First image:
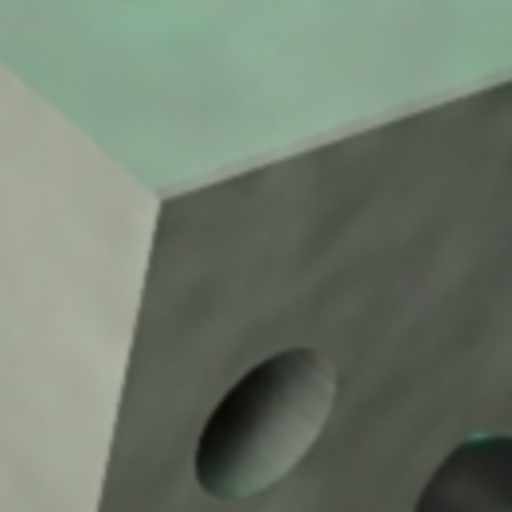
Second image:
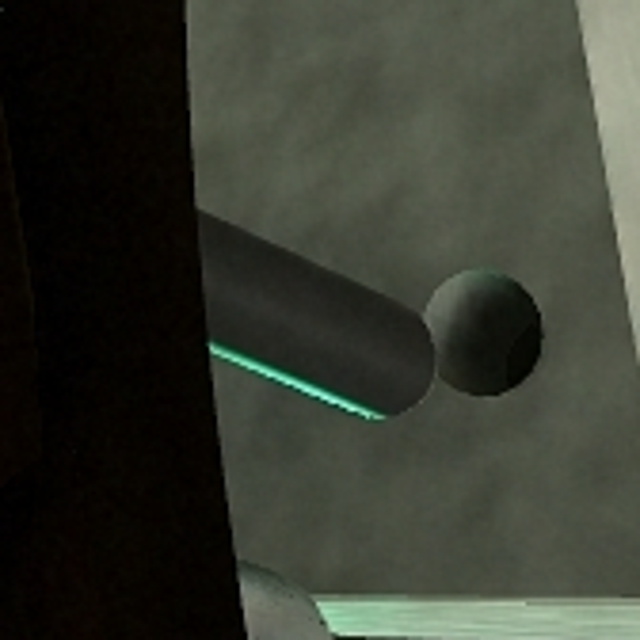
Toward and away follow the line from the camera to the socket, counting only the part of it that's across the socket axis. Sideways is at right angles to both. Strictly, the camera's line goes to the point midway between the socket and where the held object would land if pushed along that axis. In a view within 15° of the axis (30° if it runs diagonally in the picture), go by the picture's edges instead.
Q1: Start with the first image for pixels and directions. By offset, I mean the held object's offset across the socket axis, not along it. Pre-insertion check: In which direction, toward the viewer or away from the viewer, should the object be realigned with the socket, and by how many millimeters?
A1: Away from the viewer, 4.1 mm
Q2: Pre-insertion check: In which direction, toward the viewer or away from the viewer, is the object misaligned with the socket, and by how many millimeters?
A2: Toward the viewer, 4.1 mm
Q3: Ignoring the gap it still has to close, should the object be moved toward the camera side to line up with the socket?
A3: No
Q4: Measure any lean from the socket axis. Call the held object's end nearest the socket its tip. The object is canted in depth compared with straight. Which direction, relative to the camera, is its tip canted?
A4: Toward the camera
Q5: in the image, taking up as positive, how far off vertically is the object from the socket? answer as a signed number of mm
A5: +4.5 mm
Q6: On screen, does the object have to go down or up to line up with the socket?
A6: Down
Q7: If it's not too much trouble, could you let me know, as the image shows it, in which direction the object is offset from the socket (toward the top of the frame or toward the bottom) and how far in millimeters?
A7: Toward the top of the frame, 4.5 mm
